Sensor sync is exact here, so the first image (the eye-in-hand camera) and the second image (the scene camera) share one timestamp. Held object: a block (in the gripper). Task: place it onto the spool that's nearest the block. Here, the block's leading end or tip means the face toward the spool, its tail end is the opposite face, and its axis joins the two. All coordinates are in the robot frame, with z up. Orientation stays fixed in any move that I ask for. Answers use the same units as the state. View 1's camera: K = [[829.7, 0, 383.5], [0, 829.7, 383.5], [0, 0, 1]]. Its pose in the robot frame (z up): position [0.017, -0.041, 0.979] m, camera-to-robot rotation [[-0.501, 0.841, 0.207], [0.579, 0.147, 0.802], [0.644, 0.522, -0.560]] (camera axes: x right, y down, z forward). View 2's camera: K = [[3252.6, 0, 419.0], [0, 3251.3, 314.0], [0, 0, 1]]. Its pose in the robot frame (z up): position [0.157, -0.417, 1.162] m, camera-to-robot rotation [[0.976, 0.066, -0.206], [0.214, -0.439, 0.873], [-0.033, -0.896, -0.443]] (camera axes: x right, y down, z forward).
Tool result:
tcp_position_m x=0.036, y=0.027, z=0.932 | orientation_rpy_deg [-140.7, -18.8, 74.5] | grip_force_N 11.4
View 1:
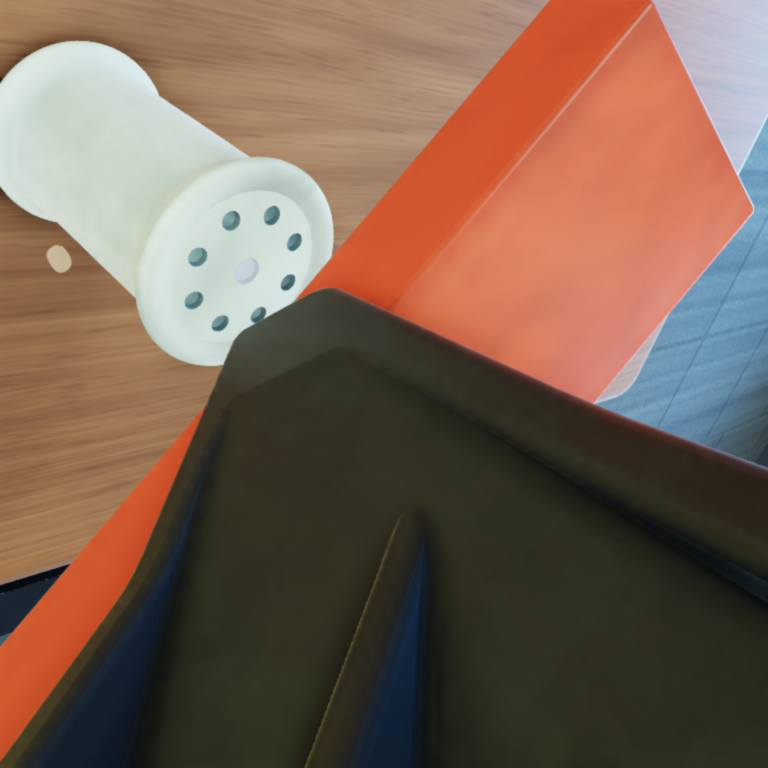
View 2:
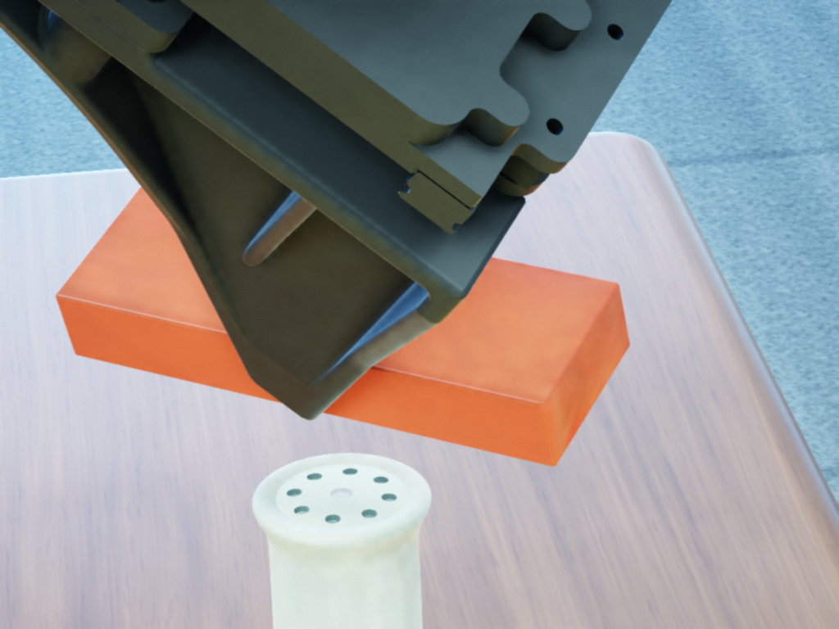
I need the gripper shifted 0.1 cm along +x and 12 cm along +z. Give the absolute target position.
x=0.037, y=0.027, z=1.052

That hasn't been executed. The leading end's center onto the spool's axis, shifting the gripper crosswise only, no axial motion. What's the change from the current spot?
x=-0.003, y=0.004, z=0.000
